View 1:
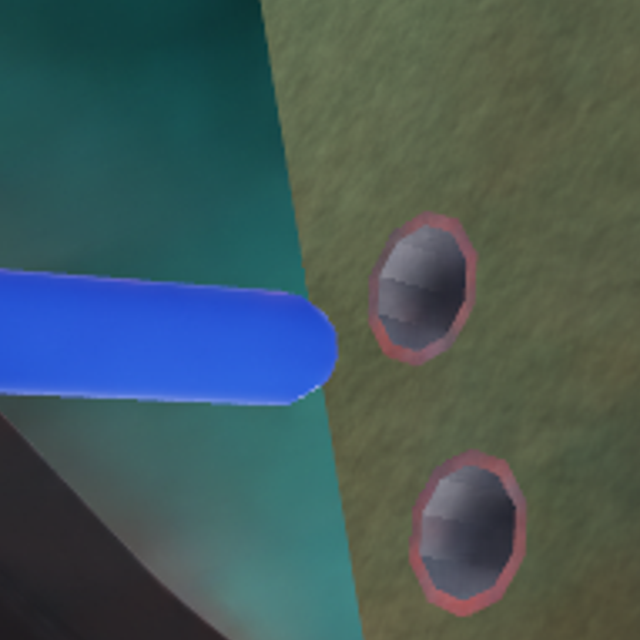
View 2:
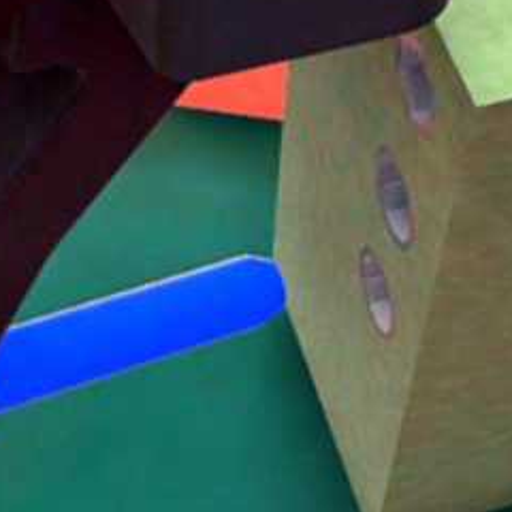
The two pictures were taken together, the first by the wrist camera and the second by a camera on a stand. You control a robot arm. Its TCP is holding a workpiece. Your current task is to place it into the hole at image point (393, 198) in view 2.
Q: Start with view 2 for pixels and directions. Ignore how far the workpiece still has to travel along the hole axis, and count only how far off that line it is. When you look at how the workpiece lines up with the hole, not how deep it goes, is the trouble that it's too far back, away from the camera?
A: Yes

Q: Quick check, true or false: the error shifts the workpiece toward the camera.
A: False

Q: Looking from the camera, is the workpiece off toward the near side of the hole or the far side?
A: Far side

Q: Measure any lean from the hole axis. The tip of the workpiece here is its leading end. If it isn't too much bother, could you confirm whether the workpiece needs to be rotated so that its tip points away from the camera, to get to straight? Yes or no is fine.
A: No

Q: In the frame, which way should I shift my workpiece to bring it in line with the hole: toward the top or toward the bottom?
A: top

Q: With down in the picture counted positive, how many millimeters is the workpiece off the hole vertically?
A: 6 mm

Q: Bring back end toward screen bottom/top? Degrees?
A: Toward screen top, 3°
